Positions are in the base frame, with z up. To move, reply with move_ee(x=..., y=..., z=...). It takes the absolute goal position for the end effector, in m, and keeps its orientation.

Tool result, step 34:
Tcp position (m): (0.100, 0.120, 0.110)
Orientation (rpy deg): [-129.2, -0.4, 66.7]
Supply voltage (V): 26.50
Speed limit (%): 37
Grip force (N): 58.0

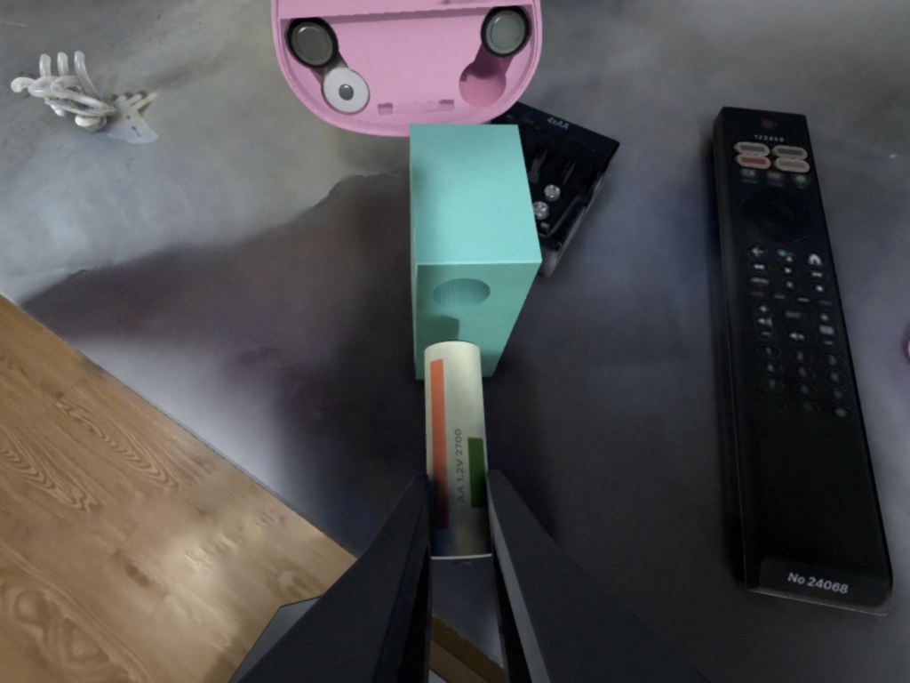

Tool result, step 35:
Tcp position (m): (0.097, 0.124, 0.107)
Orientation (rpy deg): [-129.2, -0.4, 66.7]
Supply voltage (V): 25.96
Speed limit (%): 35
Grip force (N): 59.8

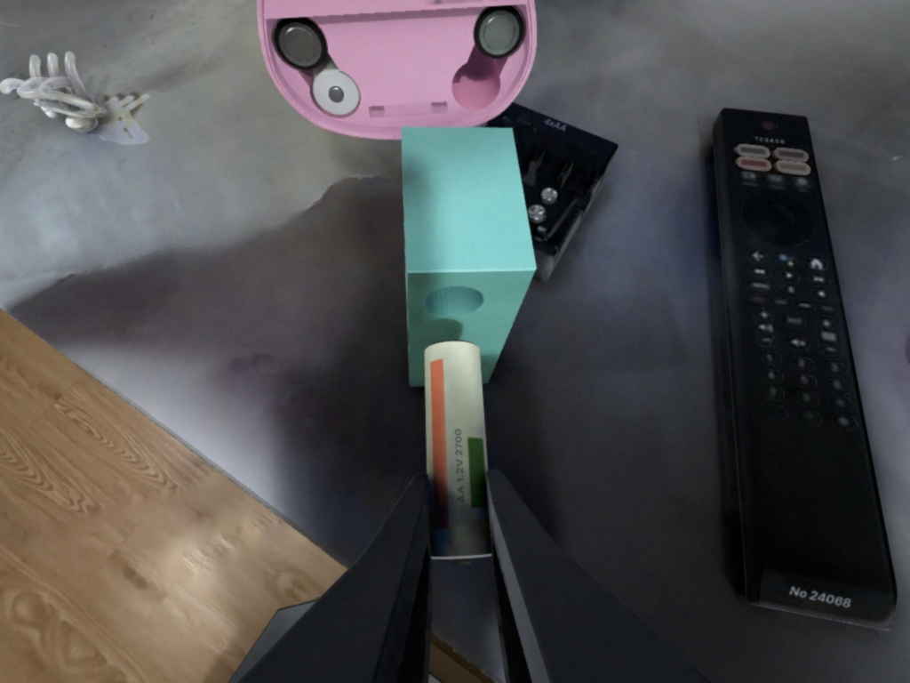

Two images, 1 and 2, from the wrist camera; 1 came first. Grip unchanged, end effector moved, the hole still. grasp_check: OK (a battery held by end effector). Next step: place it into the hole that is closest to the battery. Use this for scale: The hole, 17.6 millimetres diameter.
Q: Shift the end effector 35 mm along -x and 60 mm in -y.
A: move_ee(x=0.062, y=0.064, z=0.107)

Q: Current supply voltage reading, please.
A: 25.96 V

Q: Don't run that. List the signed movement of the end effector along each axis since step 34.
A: (-0.003, 0.004, -0.003)
